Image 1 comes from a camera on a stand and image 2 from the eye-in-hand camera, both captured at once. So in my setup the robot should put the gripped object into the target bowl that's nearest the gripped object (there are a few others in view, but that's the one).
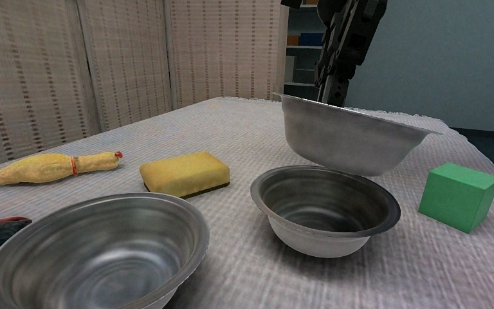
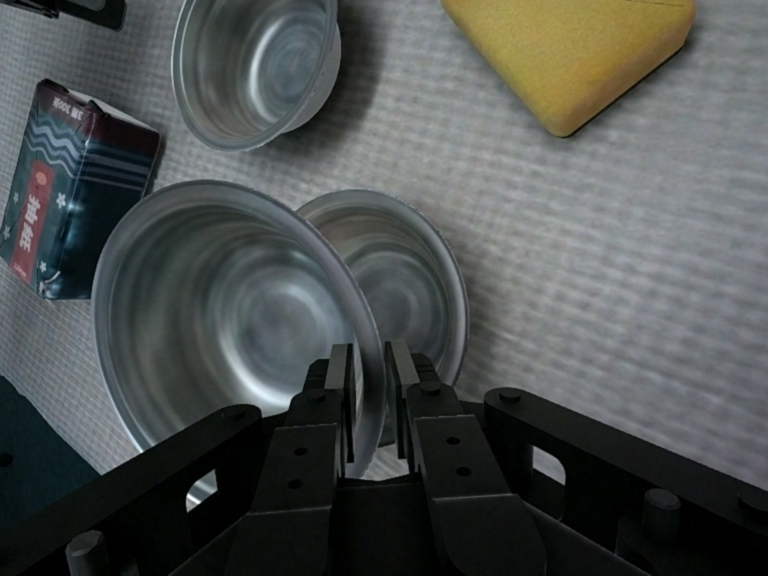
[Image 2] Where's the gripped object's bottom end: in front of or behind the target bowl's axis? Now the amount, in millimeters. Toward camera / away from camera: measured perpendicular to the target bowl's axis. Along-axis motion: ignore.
Behind, 9.4 mm
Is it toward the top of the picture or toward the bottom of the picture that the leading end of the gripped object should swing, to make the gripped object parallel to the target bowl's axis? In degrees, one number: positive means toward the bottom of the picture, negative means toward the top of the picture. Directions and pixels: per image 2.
13
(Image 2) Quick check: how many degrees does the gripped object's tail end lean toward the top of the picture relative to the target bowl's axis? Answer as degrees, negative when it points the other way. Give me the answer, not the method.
-13
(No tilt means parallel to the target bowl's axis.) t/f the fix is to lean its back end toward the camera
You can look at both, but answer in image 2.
false
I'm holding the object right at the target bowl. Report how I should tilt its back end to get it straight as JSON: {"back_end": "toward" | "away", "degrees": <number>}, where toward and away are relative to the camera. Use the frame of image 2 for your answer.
{"back_end": "away", "degrees": 6}
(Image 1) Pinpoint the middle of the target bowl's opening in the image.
[321, 193]
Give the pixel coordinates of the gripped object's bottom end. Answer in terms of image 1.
[333, 162]
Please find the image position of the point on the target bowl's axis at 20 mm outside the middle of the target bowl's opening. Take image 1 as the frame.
[323, 173]
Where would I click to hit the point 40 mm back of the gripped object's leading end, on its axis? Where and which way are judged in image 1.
[348, 117]
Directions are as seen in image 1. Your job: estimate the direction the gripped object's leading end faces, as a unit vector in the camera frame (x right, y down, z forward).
[-0.23, 0.95, 0.22]
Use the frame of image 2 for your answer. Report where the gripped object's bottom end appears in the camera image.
[286, 329]
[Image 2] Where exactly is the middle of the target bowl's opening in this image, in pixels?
[344, 318]
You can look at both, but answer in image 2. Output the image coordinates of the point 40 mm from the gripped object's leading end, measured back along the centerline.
[228, 359]
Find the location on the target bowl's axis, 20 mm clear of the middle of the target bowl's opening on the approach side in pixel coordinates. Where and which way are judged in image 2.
[321, 320]
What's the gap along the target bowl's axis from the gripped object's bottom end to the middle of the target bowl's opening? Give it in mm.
34.6 mm
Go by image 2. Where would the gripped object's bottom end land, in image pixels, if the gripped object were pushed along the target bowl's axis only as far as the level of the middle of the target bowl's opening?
[330, 325]
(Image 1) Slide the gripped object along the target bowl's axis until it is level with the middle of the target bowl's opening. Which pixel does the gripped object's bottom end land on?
[328, 197]
